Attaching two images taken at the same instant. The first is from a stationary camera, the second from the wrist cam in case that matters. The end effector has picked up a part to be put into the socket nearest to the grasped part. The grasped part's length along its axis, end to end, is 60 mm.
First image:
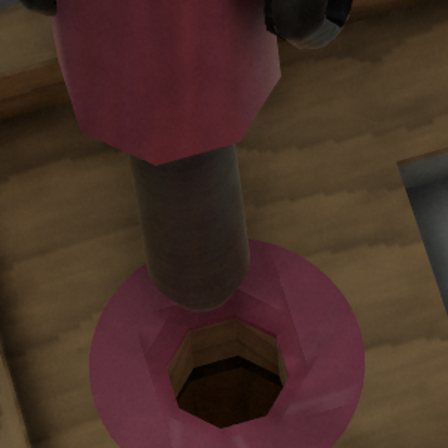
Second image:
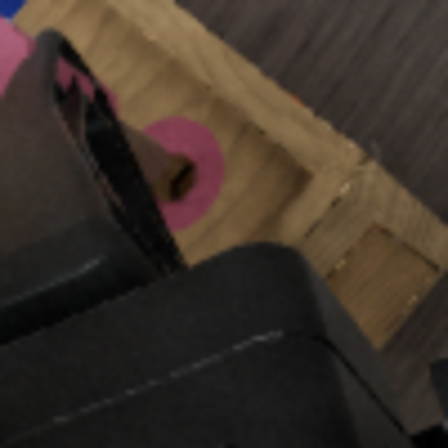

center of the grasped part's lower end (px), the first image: (202, 284)
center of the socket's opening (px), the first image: (226, 364)
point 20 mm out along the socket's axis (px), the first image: (216, 266)
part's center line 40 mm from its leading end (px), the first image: (161, 13)
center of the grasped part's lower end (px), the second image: (154, 164)
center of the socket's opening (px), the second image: (168, 174)
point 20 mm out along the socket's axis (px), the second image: (116, 144)
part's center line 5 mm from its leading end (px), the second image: (143, 159)
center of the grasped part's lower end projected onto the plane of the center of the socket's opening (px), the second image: (181, 180)
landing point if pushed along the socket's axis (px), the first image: (207, 336)

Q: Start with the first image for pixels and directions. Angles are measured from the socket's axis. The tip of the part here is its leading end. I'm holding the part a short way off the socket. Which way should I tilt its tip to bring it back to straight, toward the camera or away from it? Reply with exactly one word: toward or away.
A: away

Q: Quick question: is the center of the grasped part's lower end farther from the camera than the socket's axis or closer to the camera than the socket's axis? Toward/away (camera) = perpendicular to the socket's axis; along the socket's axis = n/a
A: farther

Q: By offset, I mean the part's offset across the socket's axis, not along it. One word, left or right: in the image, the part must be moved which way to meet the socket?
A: right

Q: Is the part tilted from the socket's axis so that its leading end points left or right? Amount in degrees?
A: right, 1.1 degrees
